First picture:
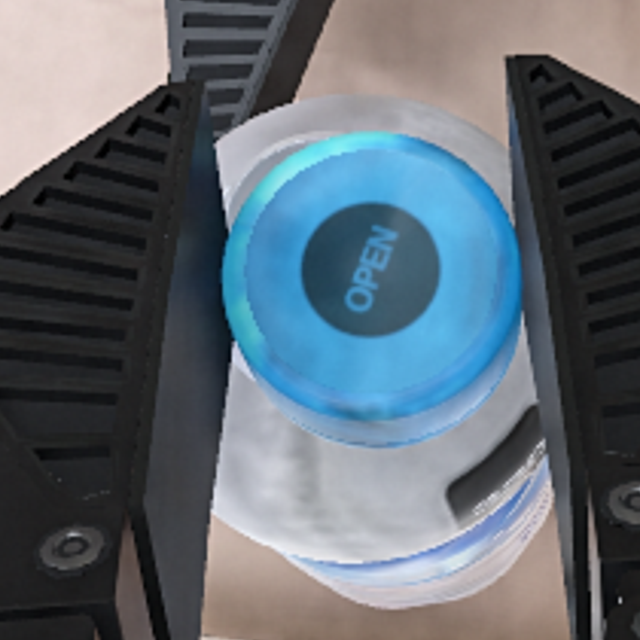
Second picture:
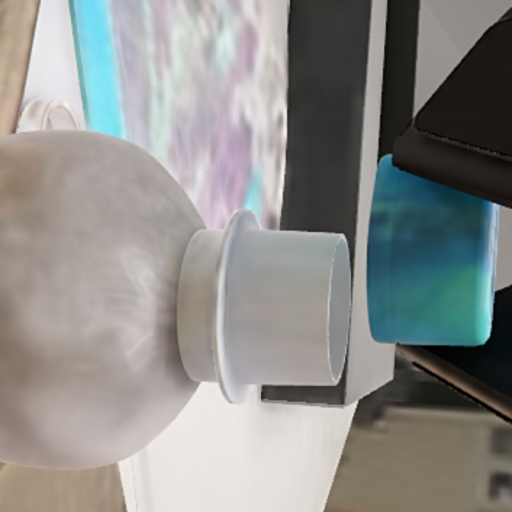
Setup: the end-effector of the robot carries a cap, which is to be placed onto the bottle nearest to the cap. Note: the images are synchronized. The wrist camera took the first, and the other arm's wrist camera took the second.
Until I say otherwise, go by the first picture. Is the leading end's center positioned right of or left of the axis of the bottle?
right
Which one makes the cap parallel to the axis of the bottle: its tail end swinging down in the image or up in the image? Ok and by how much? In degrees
1 deg down
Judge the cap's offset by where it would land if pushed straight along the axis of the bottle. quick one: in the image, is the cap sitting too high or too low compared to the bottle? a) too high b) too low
b
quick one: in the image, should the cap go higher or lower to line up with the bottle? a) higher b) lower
a
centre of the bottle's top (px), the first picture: [324, 236]
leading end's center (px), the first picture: [379, 308]
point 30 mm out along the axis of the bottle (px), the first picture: [297, 160]
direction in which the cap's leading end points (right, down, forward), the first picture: [0.01, 0.27, 0.96]
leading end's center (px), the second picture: [380, 249]
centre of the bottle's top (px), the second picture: [339, 309]
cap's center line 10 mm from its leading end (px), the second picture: [446, 250]
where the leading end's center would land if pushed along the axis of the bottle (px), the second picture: [347, 249]
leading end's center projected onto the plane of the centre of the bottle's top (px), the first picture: [382, 318]
